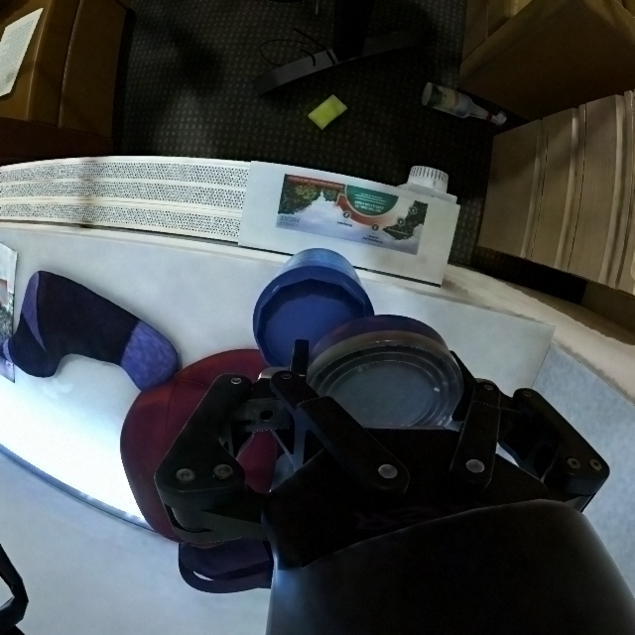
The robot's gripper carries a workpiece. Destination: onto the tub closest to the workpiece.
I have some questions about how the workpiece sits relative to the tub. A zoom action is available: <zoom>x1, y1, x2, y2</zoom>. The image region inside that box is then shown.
<zoom>220, 200, 560, 540</zoom>
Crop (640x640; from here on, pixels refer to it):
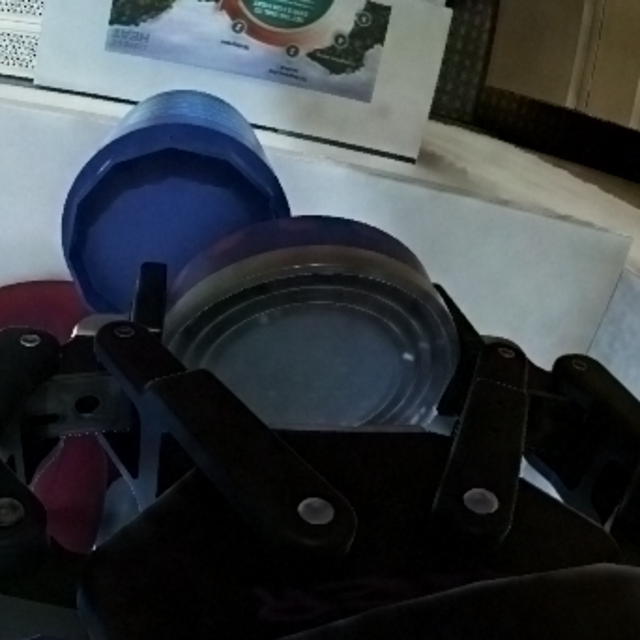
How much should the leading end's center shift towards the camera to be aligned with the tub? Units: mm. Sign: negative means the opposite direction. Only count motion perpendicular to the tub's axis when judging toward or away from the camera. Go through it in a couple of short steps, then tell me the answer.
Leading end at (299, 335), tub at (173, 253)
Gap along the axis ≈ 28.4 mm
Pushed straight on, it lands at (284, 288)
Its miss has a component of 48.9 px away from the camera
Scale that way ≈ 3.07 px/mm
Offset = 48.9 / 3.07 = 15.9 mm
Answer: +15.9
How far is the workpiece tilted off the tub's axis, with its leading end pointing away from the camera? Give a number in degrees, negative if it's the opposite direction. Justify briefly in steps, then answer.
Leading end at (299, 335)
10 mm back along its center line: (303, 363)
If it were straight, that would be at (305, 355)
The difference has a component of 7.4 px away from the camera
At about 3.37 px/mm, that's 7.4 / 3.37 = 2.2 mm
Its tail end leans asin(2.2 / 10) = 13° that way, so its leading end points towards the camera
Answer: -13
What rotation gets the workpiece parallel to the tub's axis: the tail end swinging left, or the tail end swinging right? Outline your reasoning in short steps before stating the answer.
Leading end at (299, 335)
10 mm back along its center line: (303, 363)
If it were straight, that would be at (305, 355)
The difference has a component of 2.3 px left
At about 4.04 px/mm, that's 2.3 / 4.04 = 0.6 mm
Its tail end leans asin(0.6 / 10) = 3° that way, so its leading end points right
Answer: Right
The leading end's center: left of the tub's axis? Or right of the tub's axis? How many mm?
Right, 31.4 mm
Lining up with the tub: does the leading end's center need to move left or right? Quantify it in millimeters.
Left, 31.4 mm
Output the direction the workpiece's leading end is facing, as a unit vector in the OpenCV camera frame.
[0.05, -0.53, 0.85]
